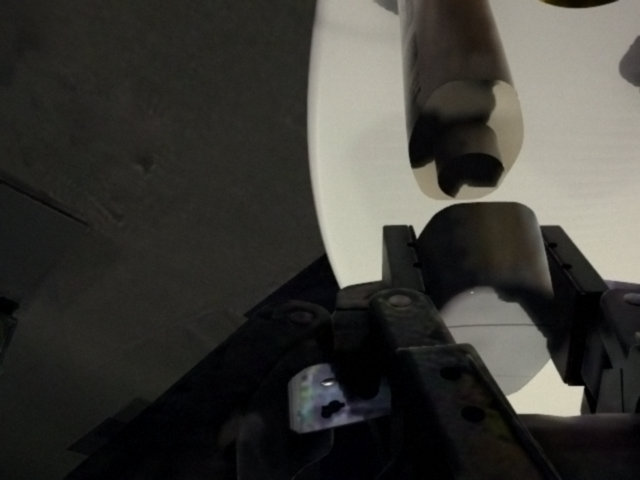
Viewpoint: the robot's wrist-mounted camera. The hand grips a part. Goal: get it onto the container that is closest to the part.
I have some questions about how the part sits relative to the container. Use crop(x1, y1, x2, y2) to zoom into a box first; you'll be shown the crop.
crop(260, 60, 590, 390)
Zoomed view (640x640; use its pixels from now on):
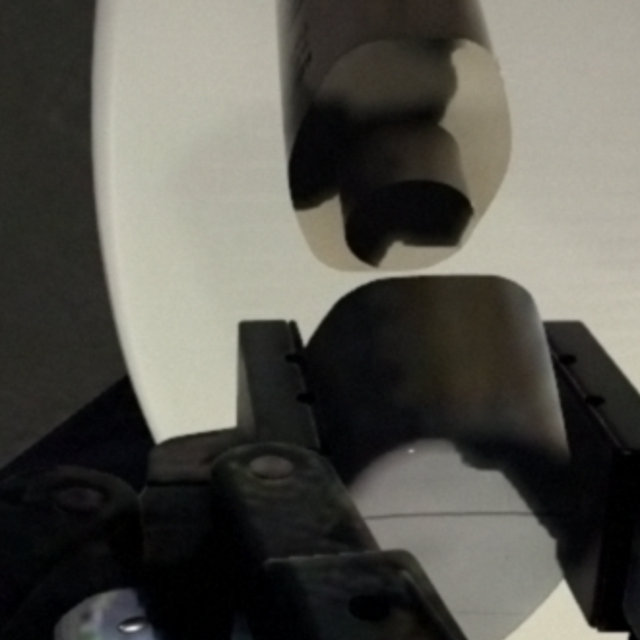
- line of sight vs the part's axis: 53.1°
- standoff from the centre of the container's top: 33 mm
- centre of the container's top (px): (410, 227)
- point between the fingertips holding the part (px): (400, 395)
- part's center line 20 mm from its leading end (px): (439, 542)
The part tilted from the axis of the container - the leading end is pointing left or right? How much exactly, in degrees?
left, 0.9°
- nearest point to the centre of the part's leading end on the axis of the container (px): (444, 417)
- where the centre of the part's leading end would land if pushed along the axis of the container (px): (383, 211)
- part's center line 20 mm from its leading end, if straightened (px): (436, 543)
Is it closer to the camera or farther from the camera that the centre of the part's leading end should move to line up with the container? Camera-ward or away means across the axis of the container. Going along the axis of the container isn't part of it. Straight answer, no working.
farther
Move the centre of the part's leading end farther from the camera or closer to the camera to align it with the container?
farther
